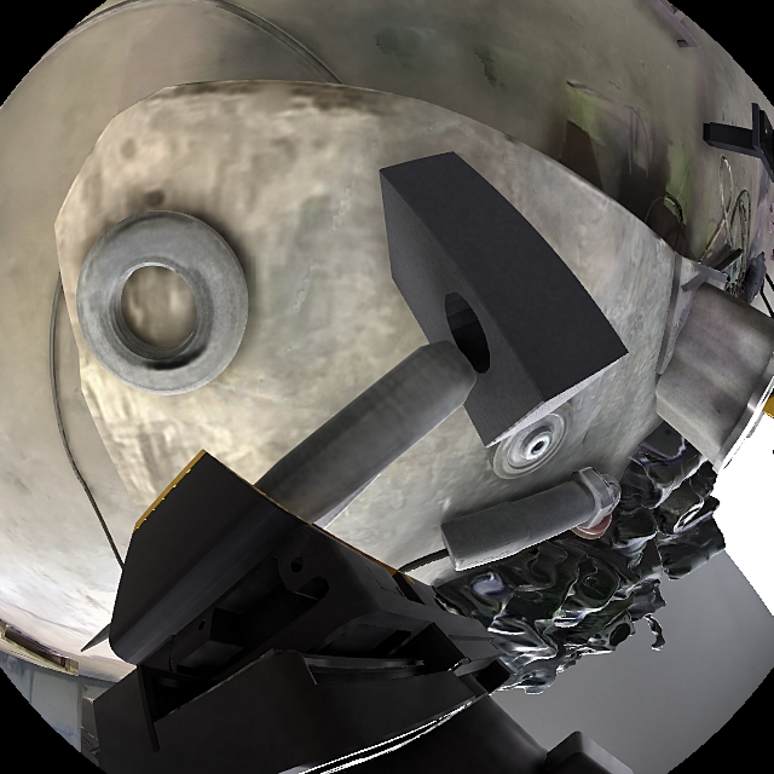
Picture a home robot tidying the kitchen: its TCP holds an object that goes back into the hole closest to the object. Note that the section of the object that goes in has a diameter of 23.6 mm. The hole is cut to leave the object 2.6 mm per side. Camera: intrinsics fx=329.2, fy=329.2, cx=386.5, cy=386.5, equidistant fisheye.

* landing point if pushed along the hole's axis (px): (470, 355)
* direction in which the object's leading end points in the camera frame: [0.77, -0.63, 0.08]
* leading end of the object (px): (458, 360)
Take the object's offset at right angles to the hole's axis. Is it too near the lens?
No
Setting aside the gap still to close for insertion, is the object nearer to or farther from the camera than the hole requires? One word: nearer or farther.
farther
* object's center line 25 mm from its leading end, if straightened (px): (390, 390)
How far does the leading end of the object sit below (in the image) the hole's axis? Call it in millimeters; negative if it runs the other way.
7.4
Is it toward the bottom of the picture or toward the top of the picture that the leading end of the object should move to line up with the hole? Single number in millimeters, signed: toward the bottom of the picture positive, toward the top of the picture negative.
-7.4
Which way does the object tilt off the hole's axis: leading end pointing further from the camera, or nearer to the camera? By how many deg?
1° further
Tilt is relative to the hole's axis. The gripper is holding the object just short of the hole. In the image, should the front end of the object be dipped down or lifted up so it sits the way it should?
down
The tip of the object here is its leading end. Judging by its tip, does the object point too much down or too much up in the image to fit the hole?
up
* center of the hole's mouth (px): (465, 332)
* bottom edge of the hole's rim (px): (483, 374)
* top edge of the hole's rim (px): (447, 292)
